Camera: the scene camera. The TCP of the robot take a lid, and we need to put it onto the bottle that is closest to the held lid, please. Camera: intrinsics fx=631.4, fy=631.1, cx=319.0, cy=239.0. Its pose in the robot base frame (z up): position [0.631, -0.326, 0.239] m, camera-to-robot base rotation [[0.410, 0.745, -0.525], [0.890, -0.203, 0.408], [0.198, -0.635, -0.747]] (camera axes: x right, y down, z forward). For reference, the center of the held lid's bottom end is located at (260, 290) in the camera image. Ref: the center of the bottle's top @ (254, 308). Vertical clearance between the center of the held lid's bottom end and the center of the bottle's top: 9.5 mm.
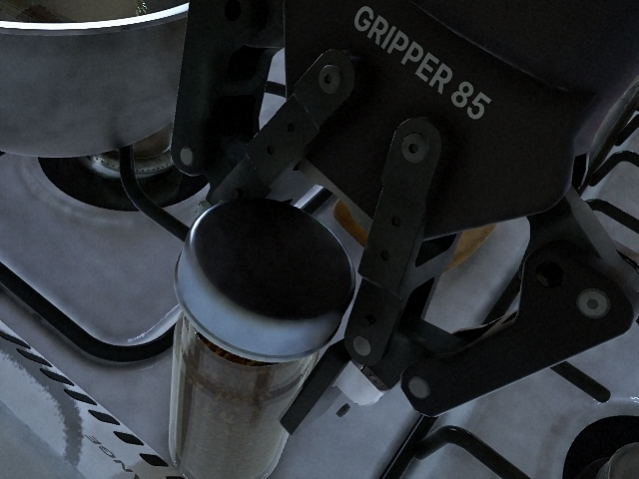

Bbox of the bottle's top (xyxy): [183, 253, 323, 371]
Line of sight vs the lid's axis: 43°
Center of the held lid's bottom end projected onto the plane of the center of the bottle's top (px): (256, 309)
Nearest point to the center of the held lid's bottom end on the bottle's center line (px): (259, 288)

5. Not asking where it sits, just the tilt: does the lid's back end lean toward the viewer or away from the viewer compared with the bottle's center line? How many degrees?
Away, 7°

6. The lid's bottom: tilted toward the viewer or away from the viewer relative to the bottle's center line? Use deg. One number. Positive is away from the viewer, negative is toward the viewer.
-7

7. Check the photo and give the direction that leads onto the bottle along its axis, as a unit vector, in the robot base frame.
[0.00, 0.00, -1.00]

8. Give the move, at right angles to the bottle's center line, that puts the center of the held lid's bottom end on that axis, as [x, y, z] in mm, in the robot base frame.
[-0.5, -0.1, 0.0]

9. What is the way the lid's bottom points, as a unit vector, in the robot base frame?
[0.03, -0.17, -0.98]

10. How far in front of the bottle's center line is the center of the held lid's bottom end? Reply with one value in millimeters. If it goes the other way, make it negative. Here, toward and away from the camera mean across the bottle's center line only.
0.3

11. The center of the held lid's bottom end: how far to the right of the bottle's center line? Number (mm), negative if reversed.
0.4

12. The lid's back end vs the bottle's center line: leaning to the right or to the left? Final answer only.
Right
